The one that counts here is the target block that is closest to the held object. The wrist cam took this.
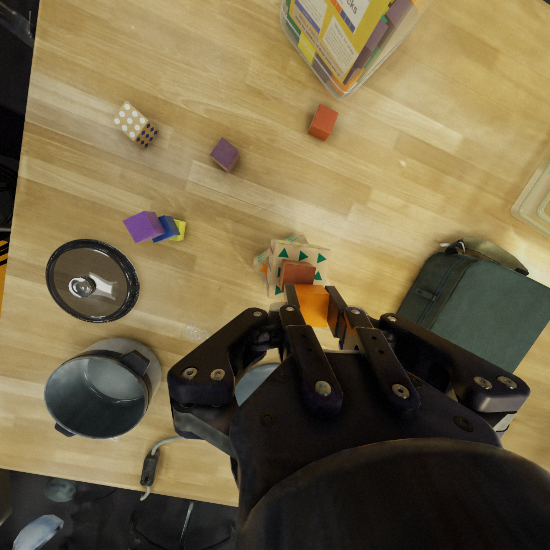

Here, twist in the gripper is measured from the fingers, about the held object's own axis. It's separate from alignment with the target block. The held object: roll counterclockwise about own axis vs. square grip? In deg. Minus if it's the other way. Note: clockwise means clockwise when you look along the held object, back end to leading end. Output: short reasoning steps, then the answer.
Across its leading end, its midline runs from (290,298) to (320,299)
Square in the fingers, that would run from (290,298) to (320,299)
So it's rolled about 0°
Answer: 0
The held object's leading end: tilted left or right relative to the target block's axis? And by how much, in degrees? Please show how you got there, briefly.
Leading end at (305,298)
20 mm back along its center line: (310,307)
If it were straight, that would be at (311,307)
The difference has a component of 1.5 px left
At about 1.33 px/mm, that's 1.5 / 1.33 = 1.1 mm
Its back end leans asin(1.1 / 20) = 3° that way, so its leading end points right
Answer: 3° right
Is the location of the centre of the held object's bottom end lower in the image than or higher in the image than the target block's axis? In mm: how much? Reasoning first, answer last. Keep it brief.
Leading end at (305,298), target block at (298,280)
Gap along the axis ≈ 3.4 mm
Pushed straight on, it lands at (304,297)
Its miss has a component of 17.6 px down in the image
Scale that way ≈ 1.15 px/mm
Offset = 17.6 / 1.15 = 15.3 mm
Answer: 15.3 mm lower
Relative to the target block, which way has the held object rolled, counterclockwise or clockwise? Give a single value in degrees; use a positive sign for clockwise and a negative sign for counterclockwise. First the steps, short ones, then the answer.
Across its leading end, its midline runs from (290,298) to (320,299)
Matched to the target block, that would run from (290,296) to (320,300)
So it's rolled about 6° counterclockwise
Answer: -6
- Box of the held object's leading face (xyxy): [289, 283, 322, 313]
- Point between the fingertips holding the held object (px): (308,295)
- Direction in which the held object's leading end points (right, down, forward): [-0.02, -0.22, 0.97]
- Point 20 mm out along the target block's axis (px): (303,286)
